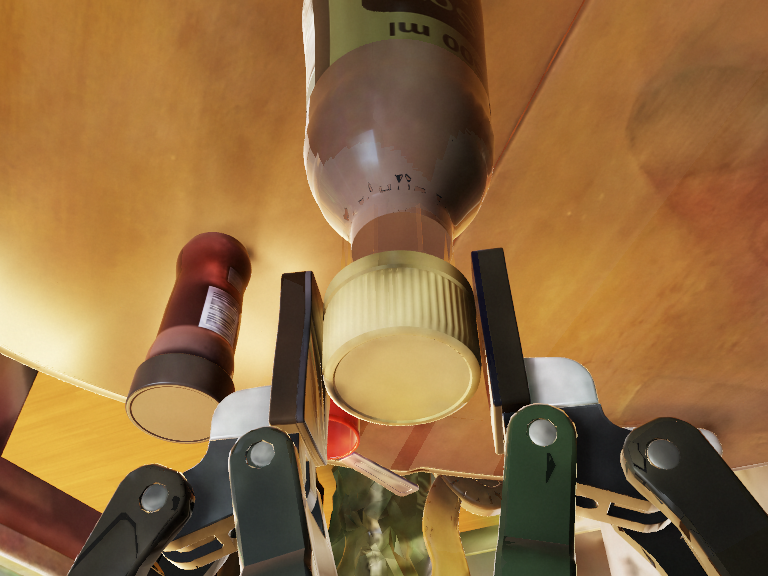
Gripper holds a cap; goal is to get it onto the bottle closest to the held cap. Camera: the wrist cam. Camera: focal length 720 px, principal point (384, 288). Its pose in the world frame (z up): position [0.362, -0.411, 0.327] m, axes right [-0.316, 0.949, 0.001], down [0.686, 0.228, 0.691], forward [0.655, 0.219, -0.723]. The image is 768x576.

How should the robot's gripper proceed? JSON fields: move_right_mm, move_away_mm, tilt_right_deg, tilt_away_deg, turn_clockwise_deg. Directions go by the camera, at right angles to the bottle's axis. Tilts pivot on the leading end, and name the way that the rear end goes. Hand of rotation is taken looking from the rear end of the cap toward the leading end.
{"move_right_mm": 0.0, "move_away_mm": 2.8, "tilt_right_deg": 0, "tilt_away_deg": -1, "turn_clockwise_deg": 0}
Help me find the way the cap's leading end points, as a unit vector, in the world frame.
[-0.01, -0.01, -1.00]
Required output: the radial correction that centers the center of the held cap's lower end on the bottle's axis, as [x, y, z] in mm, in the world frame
[2.7, 1.0, 0.0]
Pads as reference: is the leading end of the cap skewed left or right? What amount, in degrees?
0°
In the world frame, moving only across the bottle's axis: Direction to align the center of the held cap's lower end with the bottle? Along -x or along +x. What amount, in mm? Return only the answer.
+x, 3 mm
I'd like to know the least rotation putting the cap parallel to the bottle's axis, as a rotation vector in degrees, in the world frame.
[0, 0, 0]
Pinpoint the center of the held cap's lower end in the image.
(399, 307)
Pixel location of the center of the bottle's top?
(398, 292)
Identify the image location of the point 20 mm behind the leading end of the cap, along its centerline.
(401, 379)
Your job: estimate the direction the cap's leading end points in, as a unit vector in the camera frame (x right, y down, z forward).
[0.00, -0.70, 0.72]
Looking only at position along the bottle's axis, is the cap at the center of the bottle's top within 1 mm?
No
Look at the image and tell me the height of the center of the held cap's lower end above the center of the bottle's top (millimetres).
8 mm
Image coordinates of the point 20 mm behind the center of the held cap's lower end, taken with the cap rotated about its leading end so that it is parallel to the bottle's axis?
(400, 379)
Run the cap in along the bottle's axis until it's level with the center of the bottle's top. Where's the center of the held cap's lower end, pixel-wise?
(398, 283)
